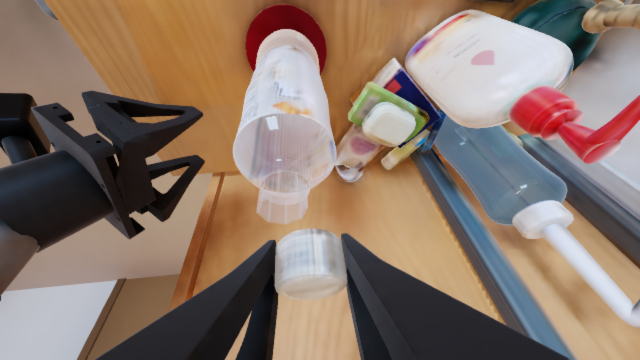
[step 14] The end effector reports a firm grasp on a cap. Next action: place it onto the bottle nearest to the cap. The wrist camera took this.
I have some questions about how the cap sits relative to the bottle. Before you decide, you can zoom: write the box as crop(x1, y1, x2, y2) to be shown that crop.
crop(180, 120, 370, 310)
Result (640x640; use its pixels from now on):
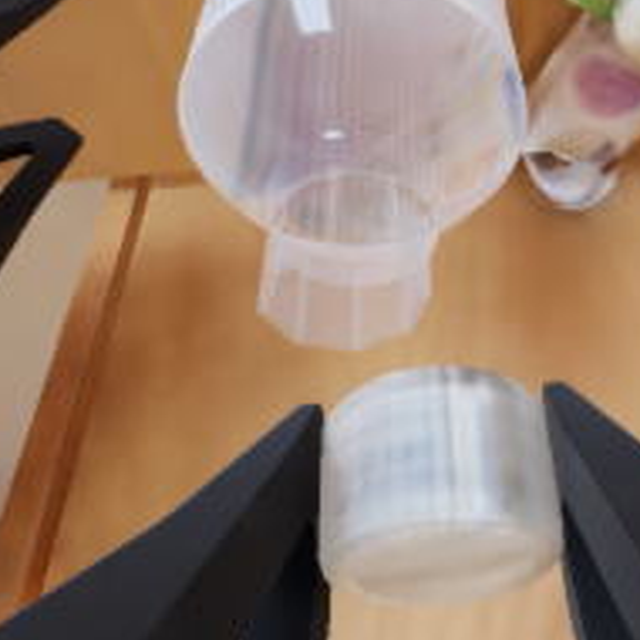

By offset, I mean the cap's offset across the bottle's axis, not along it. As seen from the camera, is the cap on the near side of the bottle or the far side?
far

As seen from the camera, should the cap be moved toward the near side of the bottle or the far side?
near
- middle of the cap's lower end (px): [435, 419]
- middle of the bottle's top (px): [344, 303]
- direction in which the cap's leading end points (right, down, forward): [-0.09, -0.71, 0.70]
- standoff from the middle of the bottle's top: 15.0 mm
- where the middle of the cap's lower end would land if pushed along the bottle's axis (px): [429, 326]
